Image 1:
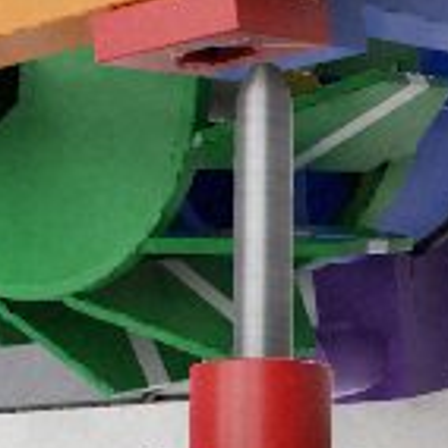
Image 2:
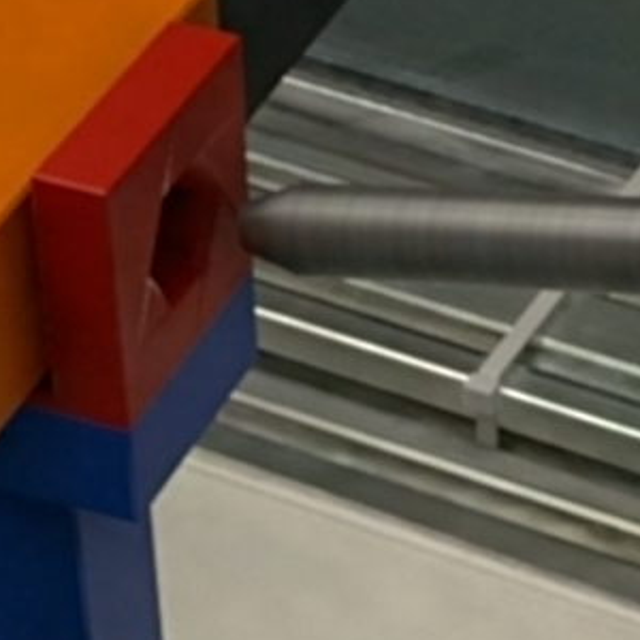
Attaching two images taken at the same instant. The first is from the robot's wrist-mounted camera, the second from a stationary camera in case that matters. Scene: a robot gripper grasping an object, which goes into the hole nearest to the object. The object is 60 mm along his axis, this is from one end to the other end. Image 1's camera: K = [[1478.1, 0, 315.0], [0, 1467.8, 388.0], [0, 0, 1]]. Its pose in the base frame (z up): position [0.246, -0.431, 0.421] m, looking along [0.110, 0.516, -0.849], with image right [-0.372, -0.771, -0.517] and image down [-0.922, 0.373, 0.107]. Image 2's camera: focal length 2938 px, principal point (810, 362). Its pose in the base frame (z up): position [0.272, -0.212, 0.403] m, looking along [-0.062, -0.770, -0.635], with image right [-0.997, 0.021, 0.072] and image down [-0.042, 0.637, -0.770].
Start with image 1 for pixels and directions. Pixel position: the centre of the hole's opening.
(215, 54)
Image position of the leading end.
(264, 66)
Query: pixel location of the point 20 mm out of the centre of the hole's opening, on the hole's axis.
(238, 244)
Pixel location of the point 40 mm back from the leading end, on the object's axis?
(261, 446)
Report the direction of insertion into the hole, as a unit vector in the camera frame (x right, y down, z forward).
[-0.12, -0.99, -0.06]
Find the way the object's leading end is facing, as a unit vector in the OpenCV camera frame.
[0.00, -0.99, 0.14]
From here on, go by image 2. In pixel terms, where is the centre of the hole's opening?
(185, 232)
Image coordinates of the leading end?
(247, 226)
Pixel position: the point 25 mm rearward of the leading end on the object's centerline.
(615, 245)
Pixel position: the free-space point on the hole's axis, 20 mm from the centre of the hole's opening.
(489, 310)
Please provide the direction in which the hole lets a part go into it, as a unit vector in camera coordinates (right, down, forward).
[-0.95, -0.24, 0.18]
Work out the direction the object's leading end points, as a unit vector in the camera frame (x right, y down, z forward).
[-0.95, -0.06, 0.32]
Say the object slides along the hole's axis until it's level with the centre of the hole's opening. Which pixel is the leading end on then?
(219, 219)
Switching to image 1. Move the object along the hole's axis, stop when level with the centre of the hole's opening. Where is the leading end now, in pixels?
(262, 48)
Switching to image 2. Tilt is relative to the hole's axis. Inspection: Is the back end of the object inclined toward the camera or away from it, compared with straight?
The back end is inclined 9° toward the camera.
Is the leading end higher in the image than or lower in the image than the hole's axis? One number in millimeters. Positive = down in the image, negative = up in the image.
-1.3
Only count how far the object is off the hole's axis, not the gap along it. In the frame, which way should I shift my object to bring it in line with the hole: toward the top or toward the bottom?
bottom
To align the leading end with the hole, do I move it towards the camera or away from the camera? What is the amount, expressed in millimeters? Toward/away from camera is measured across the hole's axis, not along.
towards, 4.8 mm
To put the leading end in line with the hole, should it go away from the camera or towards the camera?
towards
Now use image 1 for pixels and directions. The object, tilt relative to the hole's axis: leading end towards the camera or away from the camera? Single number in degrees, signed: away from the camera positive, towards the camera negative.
11
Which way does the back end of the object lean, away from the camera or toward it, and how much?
Toward the camera, 11 degrees.
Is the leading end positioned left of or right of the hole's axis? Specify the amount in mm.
right, 4.9 mm
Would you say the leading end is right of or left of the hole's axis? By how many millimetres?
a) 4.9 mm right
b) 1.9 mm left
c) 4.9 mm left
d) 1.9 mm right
a
